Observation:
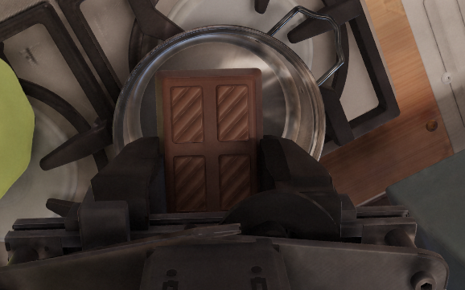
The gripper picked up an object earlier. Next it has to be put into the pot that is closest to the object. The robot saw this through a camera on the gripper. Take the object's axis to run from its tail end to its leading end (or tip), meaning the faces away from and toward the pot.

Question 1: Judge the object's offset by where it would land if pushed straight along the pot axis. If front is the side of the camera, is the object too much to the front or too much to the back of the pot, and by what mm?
Too much to the front, 13.6 mm.
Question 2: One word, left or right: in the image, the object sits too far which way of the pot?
left
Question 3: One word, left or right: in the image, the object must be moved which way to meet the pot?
right
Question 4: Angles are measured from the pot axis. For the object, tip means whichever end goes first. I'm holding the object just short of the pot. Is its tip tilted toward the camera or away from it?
Away from the camera.
